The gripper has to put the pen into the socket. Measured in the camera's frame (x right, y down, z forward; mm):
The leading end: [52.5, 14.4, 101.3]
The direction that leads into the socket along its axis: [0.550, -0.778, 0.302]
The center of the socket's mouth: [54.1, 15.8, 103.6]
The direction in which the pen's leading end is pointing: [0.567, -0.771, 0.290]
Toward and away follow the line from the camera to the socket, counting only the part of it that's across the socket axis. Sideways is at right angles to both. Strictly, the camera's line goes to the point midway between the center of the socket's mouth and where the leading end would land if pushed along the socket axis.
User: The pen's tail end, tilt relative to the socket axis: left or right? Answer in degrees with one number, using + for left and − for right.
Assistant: 1

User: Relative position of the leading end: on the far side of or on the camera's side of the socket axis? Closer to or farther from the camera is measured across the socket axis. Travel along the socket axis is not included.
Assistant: Camera's side

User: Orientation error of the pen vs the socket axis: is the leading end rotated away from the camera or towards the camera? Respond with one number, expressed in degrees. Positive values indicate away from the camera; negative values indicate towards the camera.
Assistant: 0

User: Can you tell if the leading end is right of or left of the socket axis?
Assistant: Left
